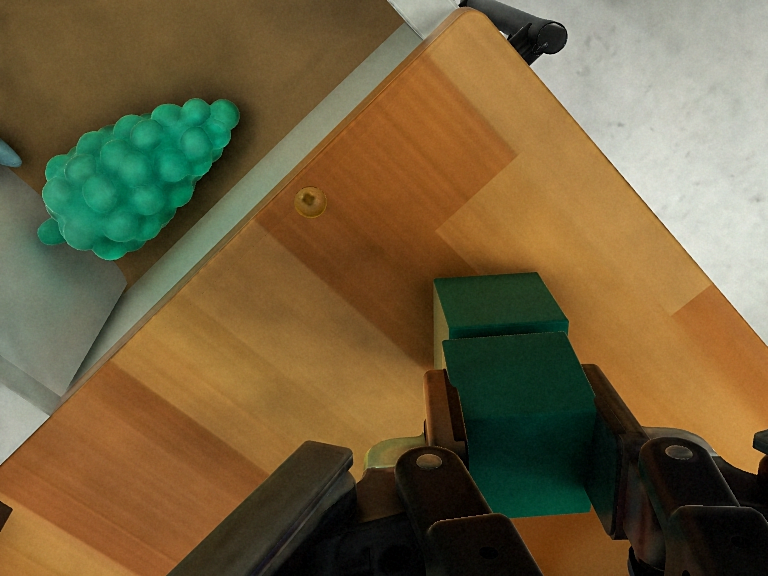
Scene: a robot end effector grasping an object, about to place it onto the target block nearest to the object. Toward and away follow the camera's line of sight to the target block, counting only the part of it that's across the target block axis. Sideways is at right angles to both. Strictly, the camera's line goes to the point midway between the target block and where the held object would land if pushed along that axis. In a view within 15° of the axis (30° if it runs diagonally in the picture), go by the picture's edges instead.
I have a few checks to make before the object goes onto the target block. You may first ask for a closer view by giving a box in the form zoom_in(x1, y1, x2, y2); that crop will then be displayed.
zoom_in(390, 290, 640, 540)
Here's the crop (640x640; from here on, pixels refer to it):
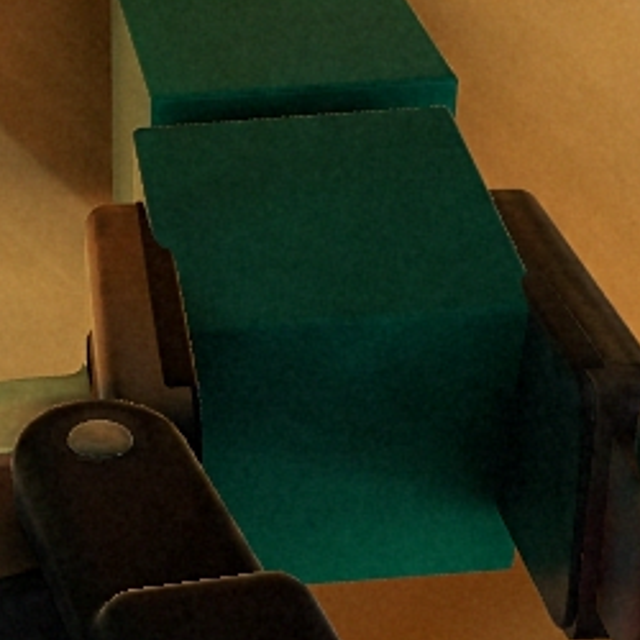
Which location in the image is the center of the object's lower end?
[286, 241]
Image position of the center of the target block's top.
[300, 219]
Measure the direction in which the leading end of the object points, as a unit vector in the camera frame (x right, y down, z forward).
[-0.04, -0.49, 0.87]
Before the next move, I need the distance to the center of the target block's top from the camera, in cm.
18.6 cm
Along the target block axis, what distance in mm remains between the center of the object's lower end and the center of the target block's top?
3.6 mm
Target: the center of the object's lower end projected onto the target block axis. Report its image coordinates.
[309, 239]
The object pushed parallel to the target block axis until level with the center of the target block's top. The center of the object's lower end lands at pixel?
[278, 221]
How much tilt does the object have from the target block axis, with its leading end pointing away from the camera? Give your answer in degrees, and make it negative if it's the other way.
-3
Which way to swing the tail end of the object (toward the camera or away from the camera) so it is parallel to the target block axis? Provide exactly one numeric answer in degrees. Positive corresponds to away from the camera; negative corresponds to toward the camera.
-3
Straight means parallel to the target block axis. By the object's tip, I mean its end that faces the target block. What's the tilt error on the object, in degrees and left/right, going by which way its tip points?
3° right
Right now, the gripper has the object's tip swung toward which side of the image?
Right
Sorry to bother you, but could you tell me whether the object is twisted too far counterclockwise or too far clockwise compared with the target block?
Counterclockwise
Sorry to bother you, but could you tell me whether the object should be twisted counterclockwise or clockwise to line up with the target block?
Clockwise
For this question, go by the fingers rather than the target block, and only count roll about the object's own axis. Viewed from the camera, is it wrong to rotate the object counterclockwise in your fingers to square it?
Yes
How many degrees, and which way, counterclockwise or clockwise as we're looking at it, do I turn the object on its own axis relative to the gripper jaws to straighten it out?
2 degrees clockwise
